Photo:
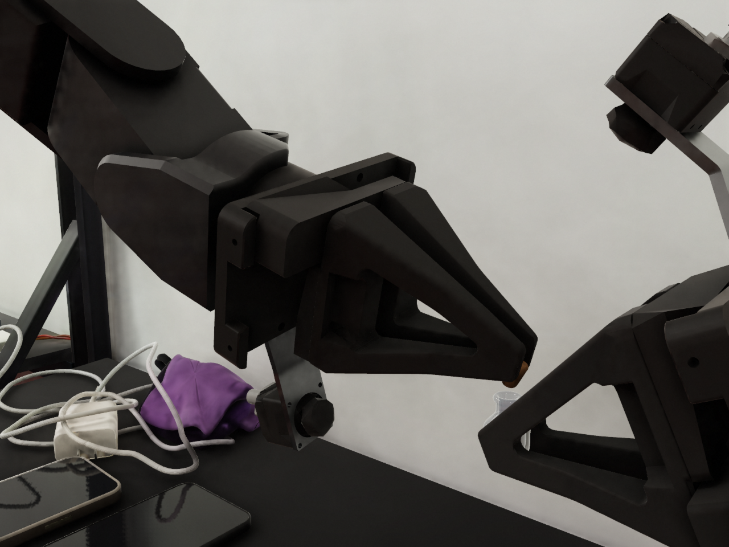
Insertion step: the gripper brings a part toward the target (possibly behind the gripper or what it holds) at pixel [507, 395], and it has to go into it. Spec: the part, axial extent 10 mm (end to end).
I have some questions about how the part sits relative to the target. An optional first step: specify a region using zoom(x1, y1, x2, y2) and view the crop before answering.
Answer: zoom(460, 340, 560, 440)
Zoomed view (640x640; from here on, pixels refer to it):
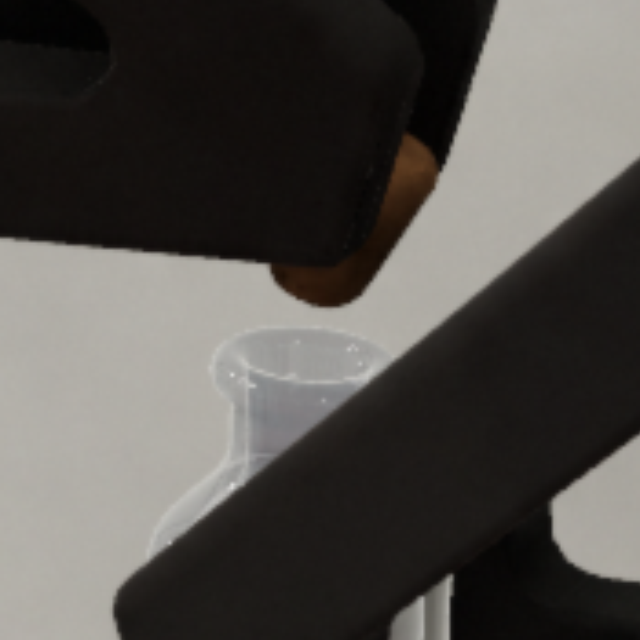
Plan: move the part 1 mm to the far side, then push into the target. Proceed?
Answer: Not yet. Swing the part's tail end 17 deg left and 7 deg to the far side, pivoting on its leading end. Then make that move, and slide it straight in.
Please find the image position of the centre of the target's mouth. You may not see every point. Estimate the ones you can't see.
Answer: [306, 356]
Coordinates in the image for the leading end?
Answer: [309, 286]
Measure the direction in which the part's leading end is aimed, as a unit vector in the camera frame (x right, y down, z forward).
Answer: [-0.26, 0.89, 0.37]
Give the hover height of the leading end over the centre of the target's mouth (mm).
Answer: 4 mm
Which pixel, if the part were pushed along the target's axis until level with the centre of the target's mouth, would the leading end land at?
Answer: [305, 360]
